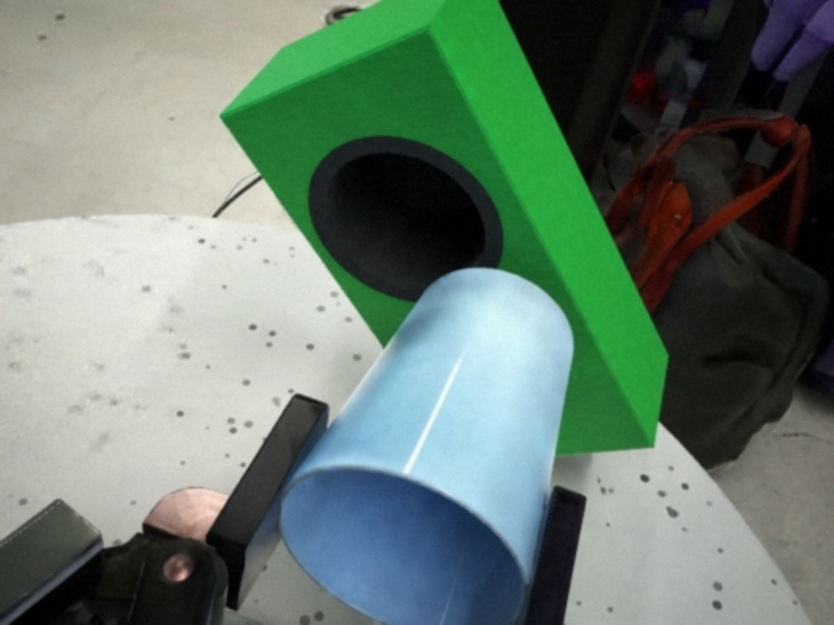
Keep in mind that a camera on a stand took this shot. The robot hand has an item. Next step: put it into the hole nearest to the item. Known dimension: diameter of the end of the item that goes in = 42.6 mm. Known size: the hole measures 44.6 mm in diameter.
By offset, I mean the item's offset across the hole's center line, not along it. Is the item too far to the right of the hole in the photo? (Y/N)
Y
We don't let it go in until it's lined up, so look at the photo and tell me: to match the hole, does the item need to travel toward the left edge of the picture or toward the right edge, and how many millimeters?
Toward the left edge, 31.6 mm
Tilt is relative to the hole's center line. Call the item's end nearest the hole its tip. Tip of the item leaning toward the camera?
No
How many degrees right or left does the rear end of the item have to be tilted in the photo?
2° right.
